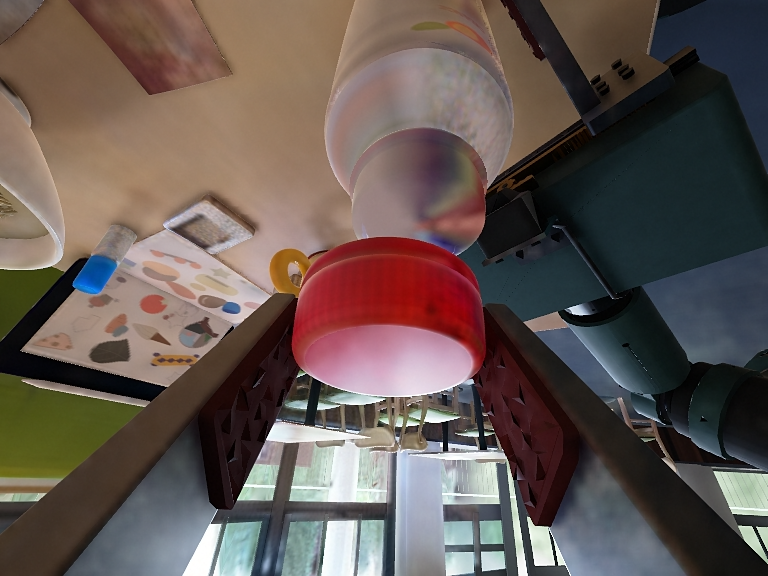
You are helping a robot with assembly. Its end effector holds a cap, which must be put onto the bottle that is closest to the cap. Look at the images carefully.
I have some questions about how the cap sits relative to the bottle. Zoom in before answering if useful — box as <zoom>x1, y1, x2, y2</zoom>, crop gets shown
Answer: <zoom>180, 80, 570, 470</zoom>
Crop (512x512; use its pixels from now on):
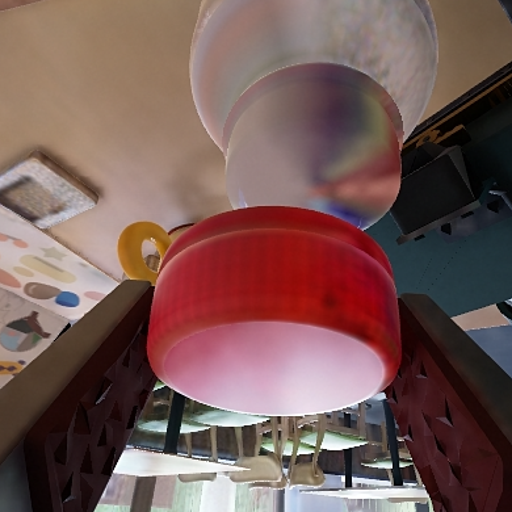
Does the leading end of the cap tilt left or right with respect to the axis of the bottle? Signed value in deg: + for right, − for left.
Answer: -1
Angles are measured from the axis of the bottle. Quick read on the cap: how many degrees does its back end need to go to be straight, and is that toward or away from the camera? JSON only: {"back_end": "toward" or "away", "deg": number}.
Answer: {"back_end": "away", "deg": 6}
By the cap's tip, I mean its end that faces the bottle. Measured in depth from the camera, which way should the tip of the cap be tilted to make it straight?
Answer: Toward the camera
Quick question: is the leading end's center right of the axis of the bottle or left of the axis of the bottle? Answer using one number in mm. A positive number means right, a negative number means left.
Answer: -6.7
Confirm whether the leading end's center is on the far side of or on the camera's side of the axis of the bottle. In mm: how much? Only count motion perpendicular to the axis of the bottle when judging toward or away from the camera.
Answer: Far side, 1.6 mm
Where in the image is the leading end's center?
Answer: (275, 288)
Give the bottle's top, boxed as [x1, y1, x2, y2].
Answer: [224, 117, 400, 243]
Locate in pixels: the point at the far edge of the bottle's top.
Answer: (308, 244)
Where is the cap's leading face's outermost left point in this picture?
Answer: (164, 287)
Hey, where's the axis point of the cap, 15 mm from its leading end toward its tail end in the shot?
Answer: (272, 364)
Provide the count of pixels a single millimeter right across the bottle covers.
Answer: 4.8
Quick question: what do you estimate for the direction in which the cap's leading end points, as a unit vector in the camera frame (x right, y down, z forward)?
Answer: [0.04, -0.79, 0.62]
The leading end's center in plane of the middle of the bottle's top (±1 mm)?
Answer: No
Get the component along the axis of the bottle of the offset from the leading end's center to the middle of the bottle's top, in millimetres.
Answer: 22.2 mm
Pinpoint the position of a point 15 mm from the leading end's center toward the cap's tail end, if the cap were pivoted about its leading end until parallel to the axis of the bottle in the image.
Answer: (271, 368)
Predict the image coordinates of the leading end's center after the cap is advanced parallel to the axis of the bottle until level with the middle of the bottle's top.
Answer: (279, 197)
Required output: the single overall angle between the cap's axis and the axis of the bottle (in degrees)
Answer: 6 degrees
